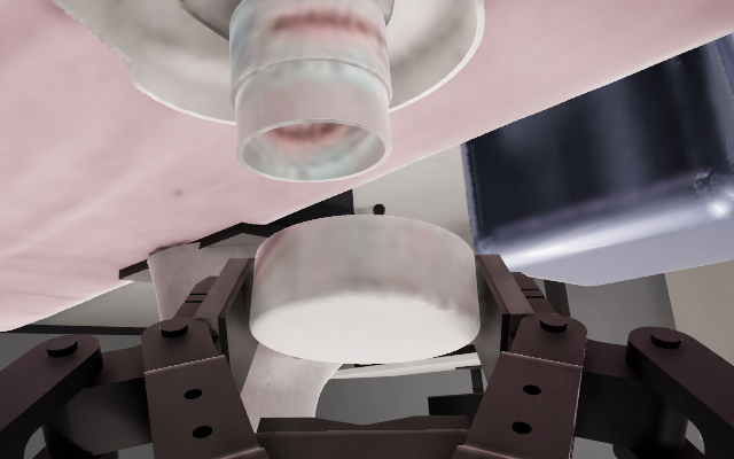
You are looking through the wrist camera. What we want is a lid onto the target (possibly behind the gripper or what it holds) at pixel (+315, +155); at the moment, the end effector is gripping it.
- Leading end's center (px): (365, 264)
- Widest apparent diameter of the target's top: 154 px
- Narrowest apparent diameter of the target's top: 62 px
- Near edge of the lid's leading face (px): (368, 213)
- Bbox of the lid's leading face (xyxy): [255, 213, 474, 301]
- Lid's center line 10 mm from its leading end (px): (364, 301)
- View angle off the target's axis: 67°
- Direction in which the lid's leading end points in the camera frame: [0.00, -0.89, 0.45]
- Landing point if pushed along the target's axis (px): (355, 134)
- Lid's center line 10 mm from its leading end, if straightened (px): (367, 303)
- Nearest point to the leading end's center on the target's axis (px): (321, 277)

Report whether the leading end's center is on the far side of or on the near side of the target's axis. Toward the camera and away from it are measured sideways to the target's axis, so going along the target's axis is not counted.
Near side

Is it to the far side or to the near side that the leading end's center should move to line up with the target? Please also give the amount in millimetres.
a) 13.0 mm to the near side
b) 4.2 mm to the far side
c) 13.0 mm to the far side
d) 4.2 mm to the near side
c

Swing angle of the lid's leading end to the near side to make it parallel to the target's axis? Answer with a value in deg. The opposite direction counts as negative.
11

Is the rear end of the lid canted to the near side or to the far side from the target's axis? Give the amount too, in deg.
11° to the near side
